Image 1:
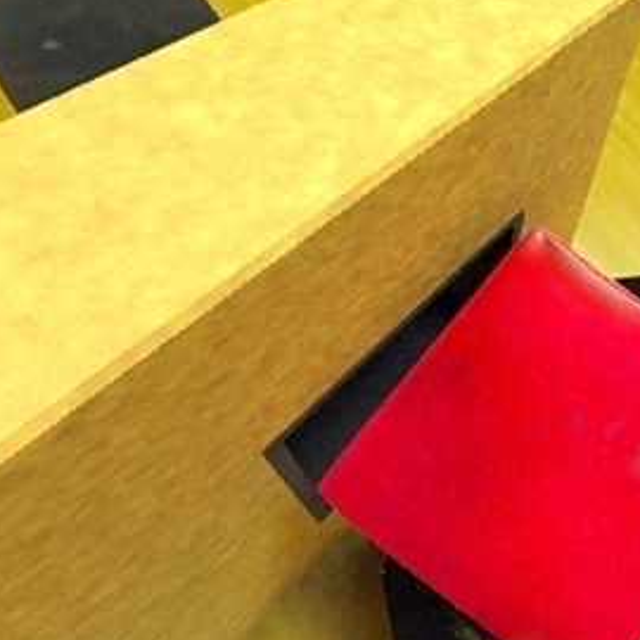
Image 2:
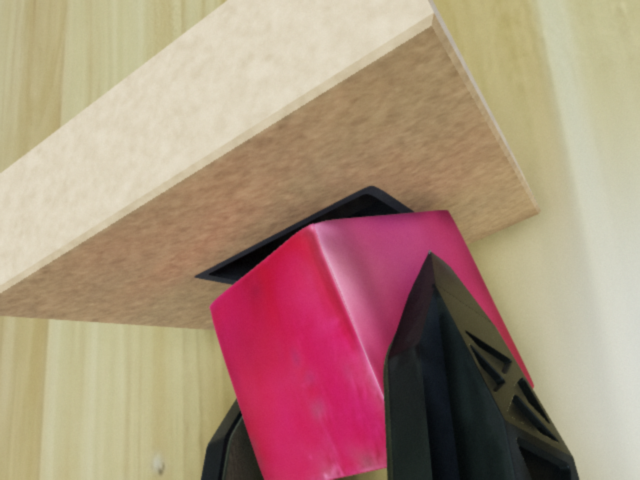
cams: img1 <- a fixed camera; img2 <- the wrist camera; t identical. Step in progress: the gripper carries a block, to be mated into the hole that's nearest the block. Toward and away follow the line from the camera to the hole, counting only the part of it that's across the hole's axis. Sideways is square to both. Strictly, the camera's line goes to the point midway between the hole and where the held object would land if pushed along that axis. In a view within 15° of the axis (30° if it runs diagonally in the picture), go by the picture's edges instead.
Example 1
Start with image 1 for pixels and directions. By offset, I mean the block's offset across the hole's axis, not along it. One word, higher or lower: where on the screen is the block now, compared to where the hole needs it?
higher
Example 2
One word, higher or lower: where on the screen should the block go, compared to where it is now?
lower
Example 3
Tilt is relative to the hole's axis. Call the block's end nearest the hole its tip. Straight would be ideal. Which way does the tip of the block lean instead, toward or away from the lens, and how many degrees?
Toward the lens, 7°
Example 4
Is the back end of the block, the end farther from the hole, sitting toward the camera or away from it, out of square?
Away from it
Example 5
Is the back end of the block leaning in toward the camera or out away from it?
away
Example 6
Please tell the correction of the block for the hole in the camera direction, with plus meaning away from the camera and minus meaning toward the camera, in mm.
+8 mm
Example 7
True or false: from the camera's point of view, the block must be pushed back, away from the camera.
True
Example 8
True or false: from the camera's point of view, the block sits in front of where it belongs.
True
